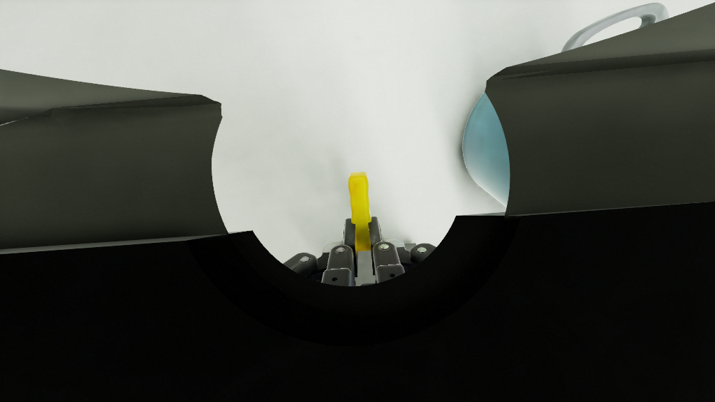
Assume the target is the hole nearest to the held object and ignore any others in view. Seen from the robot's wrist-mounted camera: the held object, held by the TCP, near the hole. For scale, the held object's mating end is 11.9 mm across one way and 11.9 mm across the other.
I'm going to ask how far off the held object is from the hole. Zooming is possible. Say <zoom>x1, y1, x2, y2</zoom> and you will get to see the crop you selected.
<zoom>290, 210, 440, 360</zoom>
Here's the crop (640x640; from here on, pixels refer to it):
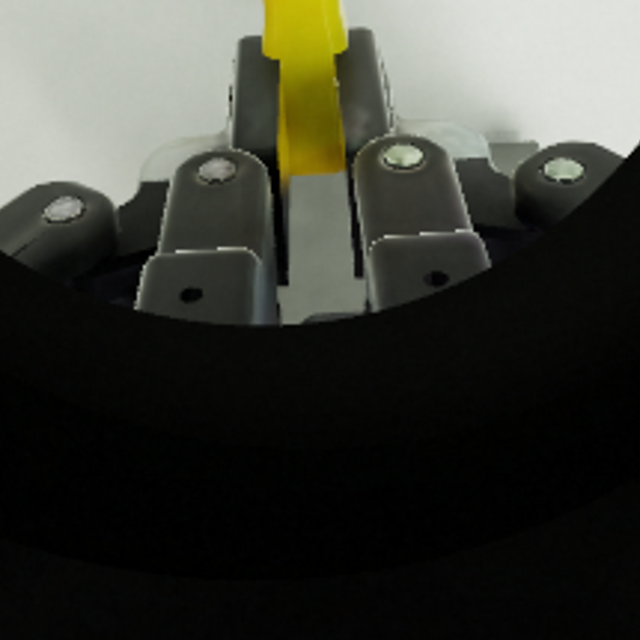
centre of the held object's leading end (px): (315, 161)
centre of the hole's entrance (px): (345, 343)
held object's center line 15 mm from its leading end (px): (308, 79)
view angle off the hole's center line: 48°
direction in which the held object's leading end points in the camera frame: [0.08, 0.91, 0.40]
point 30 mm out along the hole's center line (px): (333, 196)
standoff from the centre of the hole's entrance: 3.45 cm
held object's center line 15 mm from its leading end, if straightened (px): (308, 79)
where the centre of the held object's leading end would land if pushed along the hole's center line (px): (329, 330)
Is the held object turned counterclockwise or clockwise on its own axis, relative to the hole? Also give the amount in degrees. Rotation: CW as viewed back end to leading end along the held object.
1° clockwise
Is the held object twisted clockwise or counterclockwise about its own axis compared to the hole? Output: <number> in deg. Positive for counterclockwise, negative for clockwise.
-1
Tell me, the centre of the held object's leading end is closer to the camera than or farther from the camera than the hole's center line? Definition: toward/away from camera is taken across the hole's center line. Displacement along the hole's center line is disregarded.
farther
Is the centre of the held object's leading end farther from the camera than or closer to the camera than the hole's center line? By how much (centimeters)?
0.35 cm farther
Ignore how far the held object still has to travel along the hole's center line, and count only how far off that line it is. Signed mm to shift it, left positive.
-2.5 mm
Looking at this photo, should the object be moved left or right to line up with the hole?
It should be moved right.
